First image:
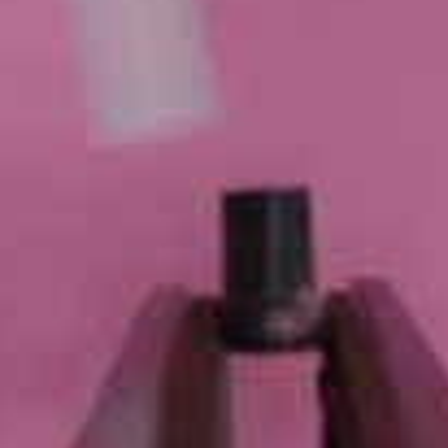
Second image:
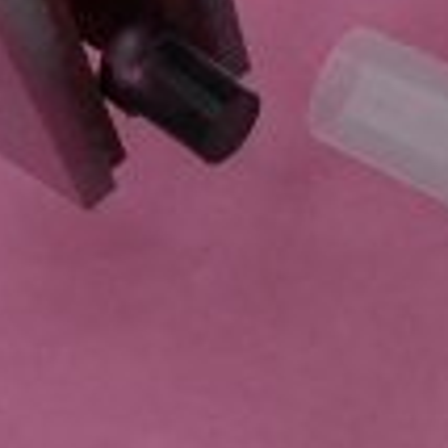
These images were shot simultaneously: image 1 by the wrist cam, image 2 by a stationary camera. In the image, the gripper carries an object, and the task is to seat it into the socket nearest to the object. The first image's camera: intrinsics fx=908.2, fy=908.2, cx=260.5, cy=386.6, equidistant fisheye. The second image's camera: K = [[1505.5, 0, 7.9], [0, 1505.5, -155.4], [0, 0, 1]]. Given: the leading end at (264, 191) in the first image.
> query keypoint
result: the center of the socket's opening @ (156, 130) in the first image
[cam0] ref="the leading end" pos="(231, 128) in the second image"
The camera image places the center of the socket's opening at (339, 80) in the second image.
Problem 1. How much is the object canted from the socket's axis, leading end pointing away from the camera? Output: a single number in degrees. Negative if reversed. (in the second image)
-4
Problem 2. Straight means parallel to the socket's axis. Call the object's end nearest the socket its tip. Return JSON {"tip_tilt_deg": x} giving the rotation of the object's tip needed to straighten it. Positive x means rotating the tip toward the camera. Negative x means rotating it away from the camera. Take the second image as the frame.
{"tip_tilt_deg": -4}
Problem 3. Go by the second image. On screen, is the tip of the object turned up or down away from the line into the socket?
down
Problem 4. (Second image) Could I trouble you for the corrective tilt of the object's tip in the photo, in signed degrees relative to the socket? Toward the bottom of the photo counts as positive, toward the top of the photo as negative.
-8°
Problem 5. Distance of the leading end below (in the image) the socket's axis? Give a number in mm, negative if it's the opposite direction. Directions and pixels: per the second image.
7.3
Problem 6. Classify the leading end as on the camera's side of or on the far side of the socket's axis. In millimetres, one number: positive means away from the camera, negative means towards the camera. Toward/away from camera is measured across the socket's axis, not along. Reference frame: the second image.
-1.2
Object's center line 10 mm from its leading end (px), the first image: (271, 323)
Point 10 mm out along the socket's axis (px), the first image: (184, 263)
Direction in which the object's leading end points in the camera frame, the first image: [-0.05, -0.99, -0.15]
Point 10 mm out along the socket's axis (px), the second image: (233, 29)
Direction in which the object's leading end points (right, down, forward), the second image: [0.67, 0.43, -0.61]
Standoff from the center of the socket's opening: 5.9 mm
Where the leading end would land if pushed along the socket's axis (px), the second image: (295, 161)
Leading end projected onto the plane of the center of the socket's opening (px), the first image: (249, 115)
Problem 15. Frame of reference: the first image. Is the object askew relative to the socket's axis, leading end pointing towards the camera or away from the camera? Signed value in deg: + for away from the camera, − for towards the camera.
0
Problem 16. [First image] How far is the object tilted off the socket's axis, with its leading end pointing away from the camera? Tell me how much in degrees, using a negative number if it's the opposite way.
0
